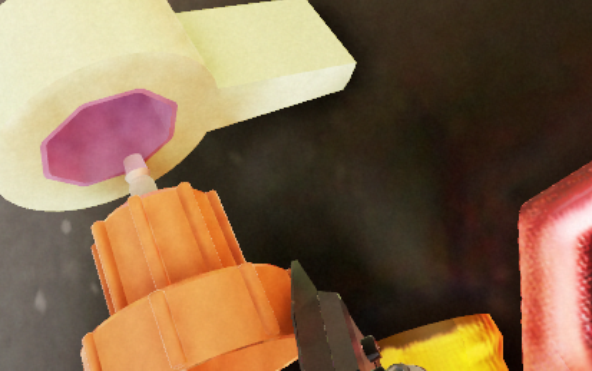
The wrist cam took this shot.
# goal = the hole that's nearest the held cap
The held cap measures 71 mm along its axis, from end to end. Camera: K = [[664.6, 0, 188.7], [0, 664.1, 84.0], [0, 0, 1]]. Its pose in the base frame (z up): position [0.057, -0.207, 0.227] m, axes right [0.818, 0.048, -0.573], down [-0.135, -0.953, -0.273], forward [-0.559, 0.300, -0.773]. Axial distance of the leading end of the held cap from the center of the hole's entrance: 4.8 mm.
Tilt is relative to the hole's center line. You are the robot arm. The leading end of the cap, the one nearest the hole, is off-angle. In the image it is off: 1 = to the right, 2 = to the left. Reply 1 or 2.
1

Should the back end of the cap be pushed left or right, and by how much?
Right, 5°

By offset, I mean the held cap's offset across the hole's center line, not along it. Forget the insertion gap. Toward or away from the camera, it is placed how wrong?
Too far away from the camera

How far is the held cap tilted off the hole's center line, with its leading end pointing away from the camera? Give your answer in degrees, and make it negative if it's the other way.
-2

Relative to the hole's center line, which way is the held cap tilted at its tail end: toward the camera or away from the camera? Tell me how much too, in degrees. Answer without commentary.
2 degrees away

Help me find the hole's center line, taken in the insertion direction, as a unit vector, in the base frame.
[-0.56, 0.83, 0.00]

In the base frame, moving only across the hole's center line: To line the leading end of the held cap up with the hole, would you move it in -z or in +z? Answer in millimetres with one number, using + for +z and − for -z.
9

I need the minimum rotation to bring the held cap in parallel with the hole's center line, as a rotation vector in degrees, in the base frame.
[1, 0, 5]
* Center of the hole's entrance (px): (111, 140)
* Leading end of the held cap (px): (132, 159)
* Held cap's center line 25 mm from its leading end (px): (156, 228)
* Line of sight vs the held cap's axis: 61 degrees
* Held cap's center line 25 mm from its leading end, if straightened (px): (163, 224)
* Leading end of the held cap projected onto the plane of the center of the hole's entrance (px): (127, 147)
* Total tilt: 5 degrees
